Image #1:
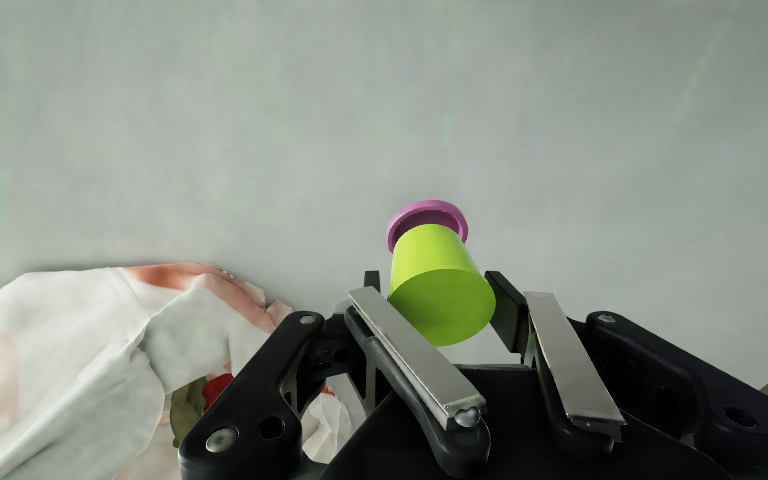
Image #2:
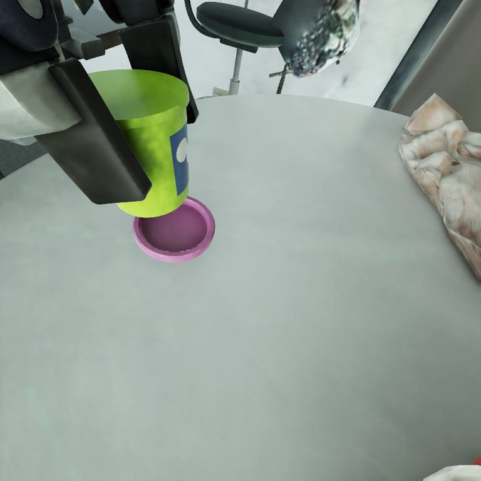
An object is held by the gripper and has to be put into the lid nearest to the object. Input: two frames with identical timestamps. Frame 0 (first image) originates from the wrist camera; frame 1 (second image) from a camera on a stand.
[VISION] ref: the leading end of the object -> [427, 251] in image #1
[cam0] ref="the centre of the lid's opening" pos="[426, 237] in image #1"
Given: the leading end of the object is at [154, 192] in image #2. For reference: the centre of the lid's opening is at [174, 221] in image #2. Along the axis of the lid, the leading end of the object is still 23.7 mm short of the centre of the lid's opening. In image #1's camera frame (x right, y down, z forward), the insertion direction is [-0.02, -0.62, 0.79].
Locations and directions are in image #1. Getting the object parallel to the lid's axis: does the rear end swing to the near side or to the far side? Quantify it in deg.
6° to the far side
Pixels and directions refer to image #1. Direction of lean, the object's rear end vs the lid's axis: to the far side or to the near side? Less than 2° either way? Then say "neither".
Near side
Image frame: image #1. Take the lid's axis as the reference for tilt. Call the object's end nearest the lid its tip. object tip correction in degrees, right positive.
3
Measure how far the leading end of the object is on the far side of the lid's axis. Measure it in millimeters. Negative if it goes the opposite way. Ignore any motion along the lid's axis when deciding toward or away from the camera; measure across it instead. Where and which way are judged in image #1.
-9
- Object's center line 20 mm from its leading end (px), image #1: [434, 273]
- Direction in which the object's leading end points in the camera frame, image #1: [-0.04, -0.51, 0.86]
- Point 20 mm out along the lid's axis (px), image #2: [173, 197]
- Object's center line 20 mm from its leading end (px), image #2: [143, 156]
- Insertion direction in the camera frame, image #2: [-0.18, 0.59, 0.78]
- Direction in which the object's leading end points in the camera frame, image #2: [-0.07, 0.63, 0.77]
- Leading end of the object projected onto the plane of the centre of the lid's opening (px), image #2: [158, 222]
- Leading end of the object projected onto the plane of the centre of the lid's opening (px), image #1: [422, 226]
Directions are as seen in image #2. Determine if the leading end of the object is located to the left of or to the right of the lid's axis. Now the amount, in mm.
9 mm left
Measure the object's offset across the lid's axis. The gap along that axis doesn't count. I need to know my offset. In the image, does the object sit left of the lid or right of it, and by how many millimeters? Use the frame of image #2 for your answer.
Left of it, 9 mm
